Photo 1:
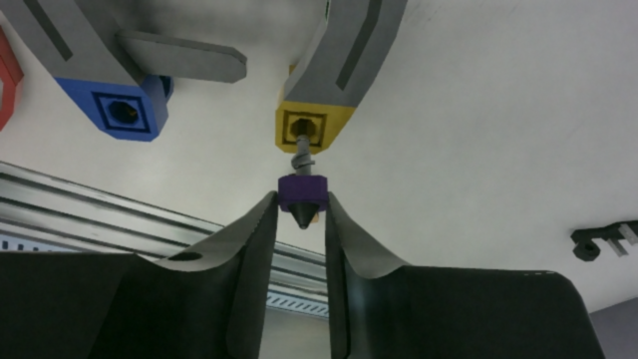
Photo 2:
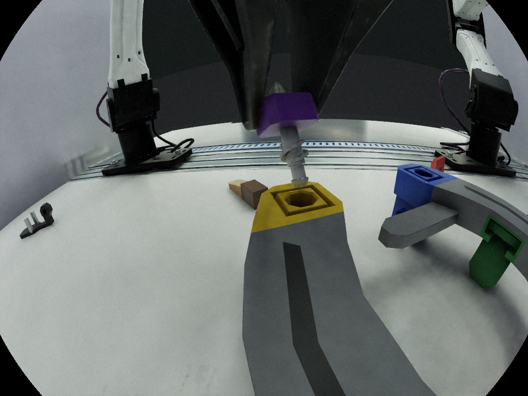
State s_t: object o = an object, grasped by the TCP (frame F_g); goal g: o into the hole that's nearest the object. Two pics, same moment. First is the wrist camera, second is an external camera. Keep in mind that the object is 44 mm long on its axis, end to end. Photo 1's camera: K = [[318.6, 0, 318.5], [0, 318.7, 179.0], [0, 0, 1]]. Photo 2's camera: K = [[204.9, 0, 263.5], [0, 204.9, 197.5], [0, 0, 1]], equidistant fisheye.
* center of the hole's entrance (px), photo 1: [303, 130]
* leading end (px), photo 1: [303, 136]
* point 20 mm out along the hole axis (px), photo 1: [303, 157]
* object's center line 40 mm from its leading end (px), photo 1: [303, 219]
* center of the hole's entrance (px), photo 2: [300, 198]
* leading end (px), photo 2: [301, 186]
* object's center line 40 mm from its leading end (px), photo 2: [278, 91]
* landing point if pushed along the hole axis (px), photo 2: [301, 197]
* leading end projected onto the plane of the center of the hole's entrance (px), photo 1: [303, 130]

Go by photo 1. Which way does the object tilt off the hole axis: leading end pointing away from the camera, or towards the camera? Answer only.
towards

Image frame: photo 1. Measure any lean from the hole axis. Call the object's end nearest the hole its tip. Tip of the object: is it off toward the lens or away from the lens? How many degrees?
Toward the lens, 24.3°

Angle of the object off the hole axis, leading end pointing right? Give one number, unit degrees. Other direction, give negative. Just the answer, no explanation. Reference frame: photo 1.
0.0
